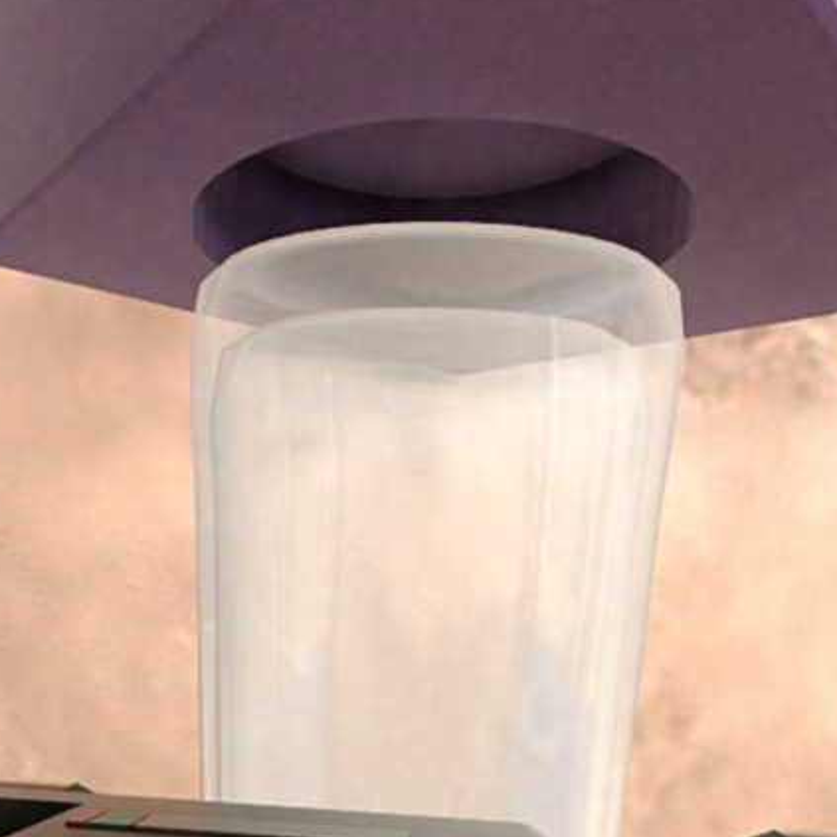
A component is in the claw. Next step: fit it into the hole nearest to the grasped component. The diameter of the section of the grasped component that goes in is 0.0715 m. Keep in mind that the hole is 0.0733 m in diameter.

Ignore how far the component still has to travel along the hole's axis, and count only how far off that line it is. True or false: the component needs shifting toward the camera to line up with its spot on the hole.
False
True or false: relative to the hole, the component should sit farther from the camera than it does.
True
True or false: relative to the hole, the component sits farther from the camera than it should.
False
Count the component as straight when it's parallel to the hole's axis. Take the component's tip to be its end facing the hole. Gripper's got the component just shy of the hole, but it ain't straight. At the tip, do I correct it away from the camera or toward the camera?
Away
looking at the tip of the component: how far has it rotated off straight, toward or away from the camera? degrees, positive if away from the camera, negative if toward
-5°
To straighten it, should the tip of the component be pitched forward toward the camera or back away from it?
The tip should be pitched back away from the camera.
